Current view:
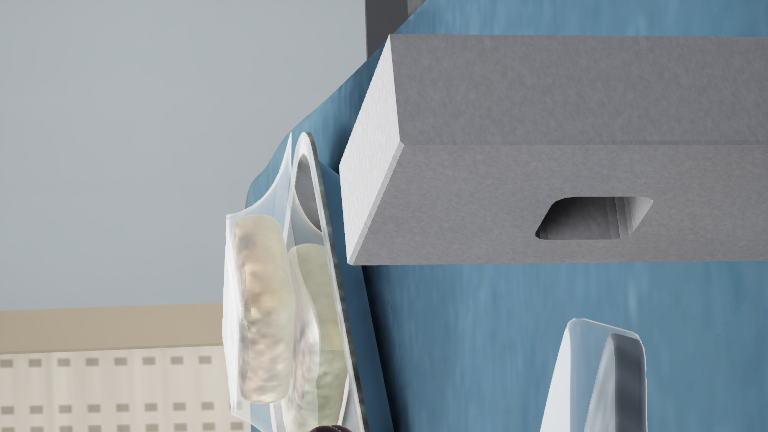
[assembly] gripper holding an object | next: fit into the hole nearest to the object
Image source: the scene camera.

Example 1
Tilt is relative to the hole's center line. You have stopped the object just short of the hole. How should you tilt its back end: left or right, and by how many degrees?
Right, 13°
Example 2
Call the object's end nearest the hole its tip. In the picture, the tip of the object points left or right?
right
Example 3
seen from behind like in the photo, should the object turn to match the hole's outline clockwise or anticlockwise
anticlockwise
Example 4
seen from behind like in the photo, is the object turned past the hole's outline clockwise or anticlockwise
clockwise
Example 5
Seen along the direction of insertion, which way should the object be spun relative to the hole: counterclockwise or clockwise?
It should be spun counterclockwise.
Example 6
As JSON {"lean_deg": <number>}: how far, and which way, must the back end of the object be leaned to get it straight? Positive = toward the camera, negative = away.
{"lean_deg": -6}
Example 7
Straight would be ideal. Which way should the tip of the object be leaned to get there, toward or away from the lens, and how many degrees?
Toward the lens, 6°
